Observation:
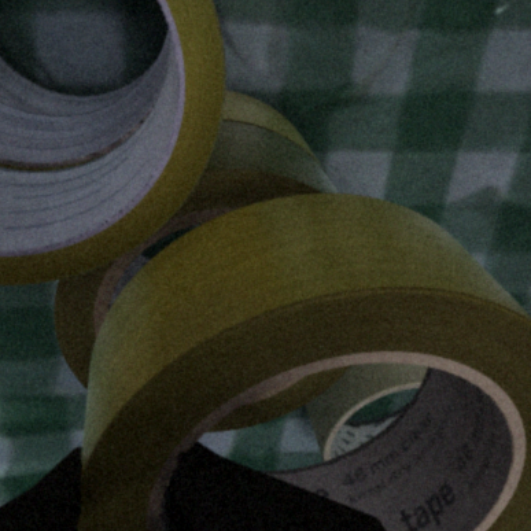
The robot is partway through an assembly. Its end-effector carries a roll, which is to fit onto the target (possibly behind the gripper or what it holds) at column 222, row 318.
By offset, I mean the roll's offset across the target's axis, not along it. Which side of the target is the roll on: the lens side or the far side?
the lens side
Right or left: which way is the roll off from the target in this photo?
It's off to the right.
